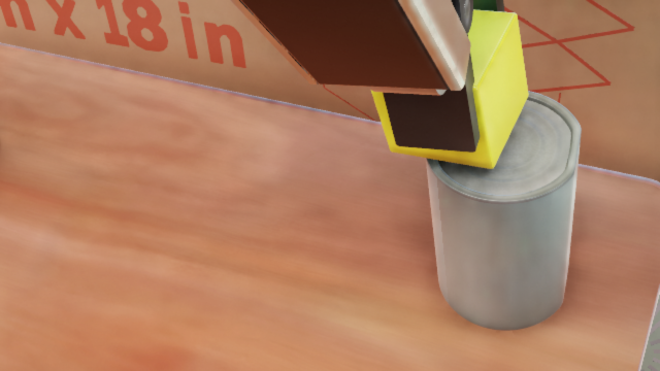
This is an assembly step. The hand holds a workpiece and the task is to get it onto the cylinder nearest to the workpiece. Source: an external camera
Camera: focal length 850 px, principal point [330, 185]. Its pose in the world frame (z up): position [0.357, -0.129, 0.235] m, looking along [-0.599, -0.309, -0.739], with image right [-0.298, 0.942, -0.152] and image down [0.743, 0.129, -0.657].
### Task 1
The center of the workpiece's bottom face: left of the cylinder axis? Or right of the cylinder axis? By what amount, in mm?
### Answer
left, 11.7 mm
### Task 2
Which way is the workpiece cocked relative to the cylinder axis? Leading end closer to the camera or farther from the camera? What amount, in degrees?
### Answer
closer, 1°
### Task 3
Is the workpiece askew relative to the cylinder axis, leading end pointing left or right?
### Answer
right
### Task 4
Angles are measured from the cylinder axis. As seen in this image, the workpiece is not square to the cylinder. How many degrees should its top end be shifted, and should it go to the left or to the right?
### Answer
7 degrees, to the right
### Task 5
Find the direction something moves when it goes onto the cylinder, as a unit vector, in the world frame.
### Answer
[0.00, 0.00, -1.00]
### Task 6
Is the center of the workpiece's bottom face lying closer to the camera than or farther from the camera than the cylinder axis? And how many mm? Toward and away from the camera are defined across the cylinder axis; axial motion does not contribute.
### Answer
farther, 3.3 mm
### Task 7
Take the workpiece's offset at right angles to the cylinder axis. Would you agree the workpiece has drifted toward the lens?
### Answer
No
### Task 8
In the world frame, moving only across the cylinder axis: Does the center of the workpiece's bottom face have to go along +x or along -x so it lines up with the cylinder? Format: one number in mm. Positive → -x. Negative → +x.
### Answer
-0.8
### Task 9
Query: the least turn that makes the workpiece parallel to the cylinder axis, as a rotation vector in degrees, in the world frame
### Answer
[-7, -1, 0]
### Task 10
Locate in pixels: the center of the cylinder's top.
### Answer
[503, 143]
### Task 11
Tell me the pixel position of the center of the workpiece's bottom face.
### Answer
[459, 124]
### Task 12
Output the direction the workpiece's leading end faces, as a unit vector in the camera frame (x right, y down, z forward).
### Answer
[0.27, 0.66, 0.70]
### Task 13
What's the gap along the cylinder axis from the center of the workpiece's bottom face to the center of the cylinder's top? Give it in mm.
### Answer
4.8 mm
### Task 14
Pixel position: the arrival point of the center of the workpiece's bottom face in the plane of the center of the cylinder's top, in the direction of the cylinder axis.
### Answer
[460, 136]
